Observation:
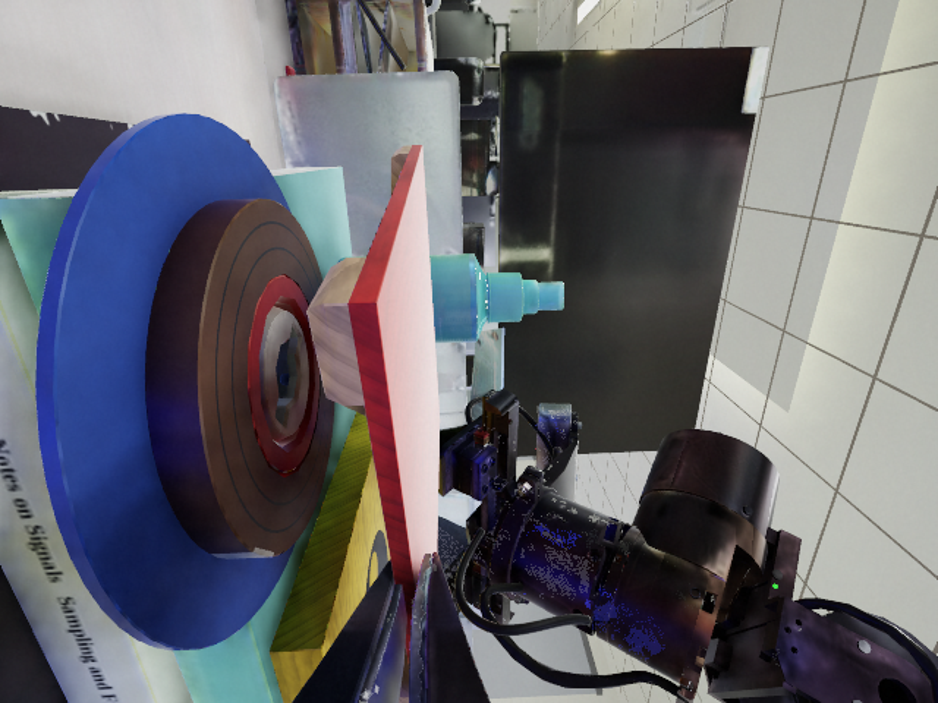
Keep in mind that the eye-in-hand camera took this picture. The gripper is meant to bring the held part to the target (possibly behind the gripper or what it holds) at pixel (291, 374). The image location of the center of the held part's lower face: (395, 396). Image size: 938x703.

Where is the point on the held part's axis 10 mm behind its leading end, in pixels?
(427, 395)
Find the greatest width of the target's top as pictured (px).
356 px
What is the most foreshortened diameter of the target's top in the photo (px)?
136 px
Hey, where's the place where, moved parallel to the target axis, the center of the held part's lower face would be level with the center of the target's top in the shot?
(312, 399)
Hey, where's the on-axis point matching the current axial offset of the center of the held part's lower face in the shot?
(386, 371)
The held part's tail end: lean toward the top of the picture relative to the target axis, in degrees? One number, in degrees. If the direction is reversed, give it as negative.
0
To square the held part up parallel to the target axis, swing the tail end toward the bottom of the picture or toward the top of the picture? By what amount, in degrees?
0°
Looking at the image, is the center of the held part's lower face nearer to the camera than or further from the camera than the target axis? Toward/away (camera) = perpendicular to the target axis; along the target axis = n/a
Further
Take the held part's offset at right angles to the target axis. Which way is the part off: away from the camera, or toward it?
away
